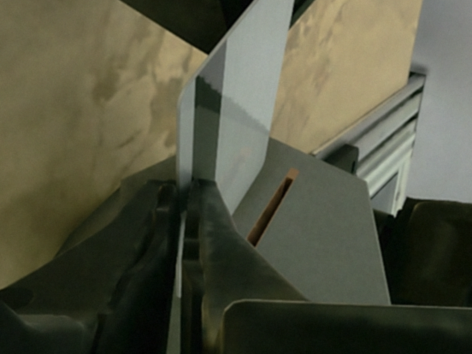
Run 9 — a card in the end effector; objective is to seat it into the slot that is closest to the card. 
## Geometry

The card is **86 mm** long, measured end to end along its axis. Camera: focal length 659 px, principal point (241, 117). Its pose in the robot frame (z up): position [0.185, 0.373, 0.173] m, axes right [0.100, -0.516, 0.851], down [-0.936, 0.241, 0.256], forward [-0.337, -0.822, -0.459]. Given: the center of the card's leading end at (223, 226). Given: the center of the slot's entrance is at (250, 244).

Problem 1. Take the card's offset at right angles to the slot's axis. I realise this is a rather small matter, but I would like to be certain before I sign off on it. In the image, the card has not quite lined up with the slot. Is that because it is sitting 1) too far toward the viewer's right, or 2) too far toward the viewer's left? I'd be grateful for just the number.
2
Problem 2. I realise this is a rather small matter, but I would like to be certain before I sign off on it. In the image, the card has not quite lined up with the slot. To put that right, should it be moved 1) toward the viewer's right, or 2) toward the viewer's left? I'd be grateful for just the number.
1
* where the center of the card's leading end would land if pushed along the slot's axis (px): (222, 234)
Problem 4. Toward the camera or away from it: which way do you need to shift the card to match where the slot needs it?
Toward
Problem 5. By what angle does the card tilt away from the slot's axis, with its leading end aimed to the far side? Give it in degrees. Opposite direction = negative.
-1
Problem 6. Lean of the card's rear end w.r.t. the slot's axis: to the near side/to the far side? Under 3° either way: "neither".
neither
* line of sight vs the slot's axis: 28°
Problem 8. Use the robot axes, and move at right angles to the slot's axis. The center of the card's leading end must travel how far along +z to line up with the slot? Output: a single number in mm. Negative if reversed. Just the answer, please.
8.5
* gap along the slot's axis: 5.0 mm
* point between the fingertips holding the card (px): (183, 168)
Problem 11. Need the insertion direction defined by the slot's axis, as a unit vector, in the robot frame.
[-0.85, -0.45, -0.27]
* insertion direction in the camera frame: [-0.09, 0.62, 0.78]
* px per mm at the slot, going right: 3.3
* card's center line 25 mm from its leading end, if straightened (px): (229, 181)
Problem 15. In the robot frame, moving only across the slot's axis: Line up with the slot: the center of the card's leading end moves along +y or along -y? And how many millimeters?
2.8 mm -y
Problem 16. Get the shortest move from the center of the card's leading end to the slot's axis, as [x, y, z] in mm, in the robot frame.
[-1.3, -2.8, 8.5]
